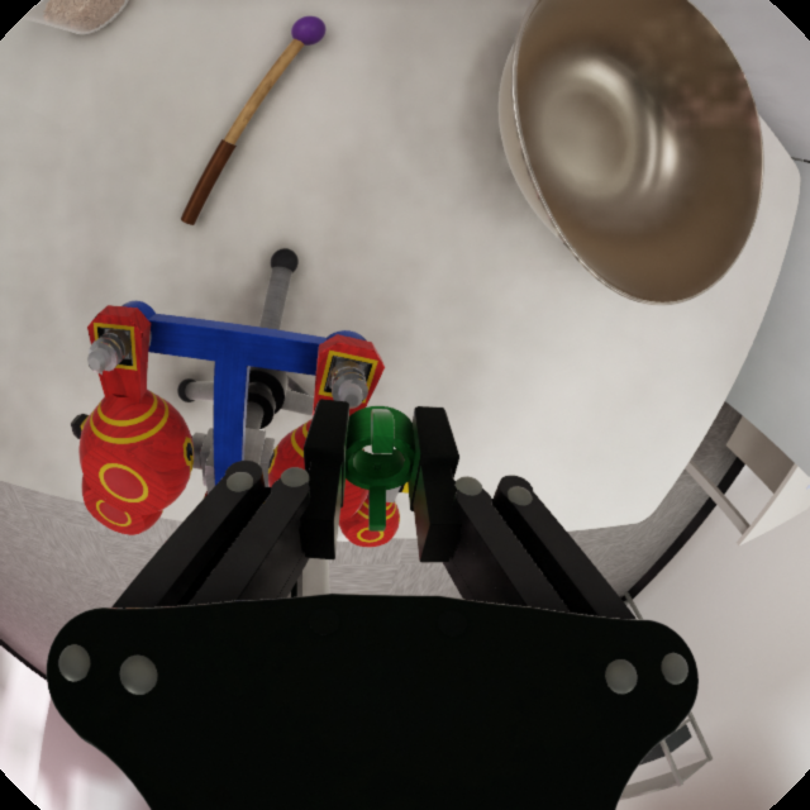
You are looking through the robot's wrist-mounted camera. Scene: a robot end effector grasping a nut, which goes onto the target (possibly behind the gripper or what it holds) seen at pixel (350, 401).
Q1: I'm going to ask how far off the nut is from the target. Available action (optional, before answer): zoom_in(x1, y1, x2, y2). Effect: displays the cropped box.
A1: zoom_in(290, 320, 480, 510)
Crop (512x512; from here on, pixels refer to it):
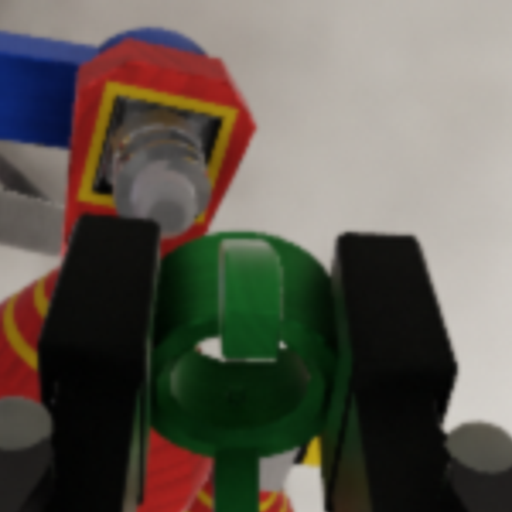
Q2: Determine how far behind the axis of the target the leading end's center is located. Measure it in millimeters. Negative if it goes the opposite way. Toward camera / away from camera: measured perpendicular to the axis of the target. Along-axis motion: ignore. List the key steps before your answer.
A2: Leading end at [238, 305], target at [164, 218]
Gap along the axis ≈ 18.8 mm
Pushed straight on, it lands at [219, 200]
Its miss has a component of 10.9 px toward the viewer
Scale that way ≈ 8.02 px/mm
Offset = 10.9 / 8.02 = 1.4 mm
Answer: -1.4
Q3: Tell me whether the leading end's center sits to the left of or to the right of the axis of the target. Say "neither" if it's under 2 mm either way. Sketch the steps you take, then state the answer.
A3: Leading end at [238, 305], target at [164, 218]
Gap along the axis ≈ 18.8 mm
Pushed straight on, it lands at [219, 200]
Its miss has a component of 57.0 px to the right
Scale that way ≈ 9.36 px/mm
Offset = 57.0 / 9.36 = 6.1 mm
Answer: right
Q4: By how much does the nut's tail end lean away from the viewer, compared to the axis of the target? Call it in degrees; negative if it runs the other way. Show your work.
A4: If it were straight, the nut would be seen about 37° from end-on
It's seen about 42° from end-on
Its tail end leans 42 - 37 = 5° away from the viewer, so its leading end points toward the viewer
Answer: 5
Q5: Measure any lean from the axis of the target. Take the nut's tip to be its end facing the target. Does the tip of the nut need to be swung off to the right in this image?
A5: No.
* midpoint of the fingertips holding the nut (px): [240, 314]
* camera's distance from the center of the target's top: 10.9 cm
